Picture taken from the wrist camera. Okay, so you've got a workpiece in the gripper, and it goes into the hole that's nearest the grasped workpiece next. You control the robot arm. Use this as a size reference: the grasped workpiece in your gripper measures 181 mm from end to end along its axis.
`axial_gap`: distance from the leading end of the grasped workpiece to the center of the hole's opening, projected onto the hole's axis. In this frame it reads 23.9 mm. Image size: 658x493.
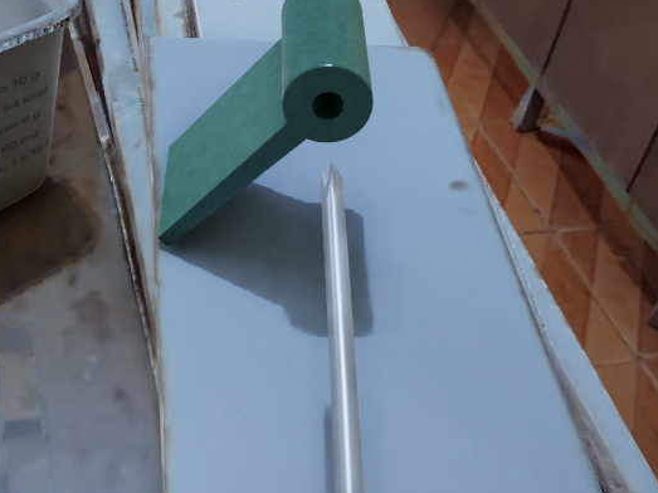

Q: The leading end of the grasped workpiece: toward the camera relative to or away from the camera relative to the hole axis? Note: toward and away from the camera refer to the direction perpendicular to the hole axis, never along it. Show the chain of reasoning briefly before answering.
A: Leading end at [330, 162], hole at [327, 105]
Gap along the axis ≈ 23.9 mm
Pushed straight in, it lands at [326, 99]
Its miss has a component of 6.2 px toward the camera
Scale that way ≈ 3.6 px/mm
Offset = 6.2 / 3.6 = 1.7 mm
Answer: toward
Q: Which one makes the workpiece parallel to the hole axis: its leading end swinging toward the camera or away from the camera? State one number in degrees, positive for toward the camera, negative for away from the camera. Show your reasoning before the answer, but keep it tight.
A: If it were straight, the workpiece would be seen about 38° from end-on
It's seen about 43° from end-on
Its tail end leans 43 - 38 = 5° away from the camera, so its leading end points toward the camera
Answer: -5
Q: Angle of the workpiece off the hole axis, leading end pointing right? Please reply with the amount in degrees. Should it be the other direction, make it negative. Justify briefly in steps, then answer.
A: Leading end at [330, 162]
50 mm back along its center line: [340, 347]
If it were straight, that would be at [341, 331]
The difference has a component of 2.0 px left
At about 5.39 px/mm, that's 2.0 / 5.39 = 0.4 mm
Its tail end leans asin(0.4 / 50) = 0° that way
Answer: 0
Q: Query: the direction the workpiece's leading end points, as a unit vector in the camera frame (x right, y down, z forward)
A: [-0.04, -0.81, 0.59]
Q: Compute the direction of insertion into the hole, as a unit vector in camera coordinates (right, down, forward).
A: [-0.04, -0.75, 0.67]
